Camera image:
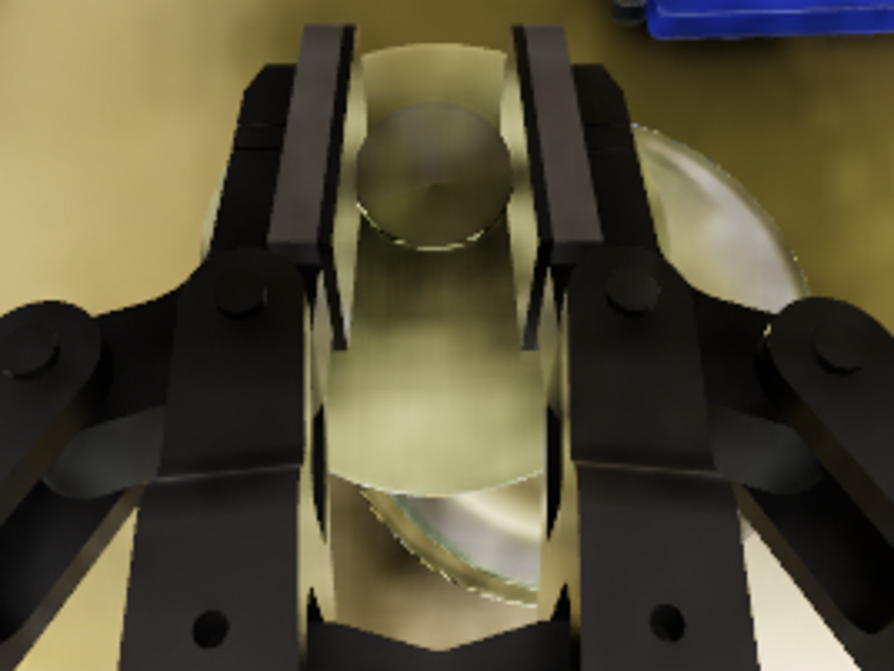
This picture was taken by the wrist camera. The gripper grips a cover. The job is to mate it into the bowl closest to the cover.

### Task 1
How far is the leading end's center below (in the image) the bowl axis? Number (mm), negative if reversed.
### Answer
-6.6

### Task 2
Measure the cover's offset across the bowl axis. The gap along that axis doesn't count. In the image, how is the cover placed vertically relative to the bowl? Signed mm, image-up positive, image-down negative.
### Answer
+6.6 mm

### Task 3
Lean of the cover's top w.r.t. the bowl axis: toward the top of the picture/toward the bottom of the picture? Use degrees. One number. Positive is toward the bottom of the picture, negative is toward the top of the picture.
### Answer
-1
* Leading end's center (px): (436, 247)
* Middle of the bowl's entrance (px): (572, 330)
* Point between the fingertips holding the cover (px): (434, 109)
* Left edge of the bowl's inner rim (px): (347, 331)
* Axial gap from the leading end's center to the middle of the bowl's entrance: 29.4 mm
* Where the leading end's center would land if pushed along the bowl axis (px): (439, 296)
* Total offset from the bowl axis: 25.6 mm
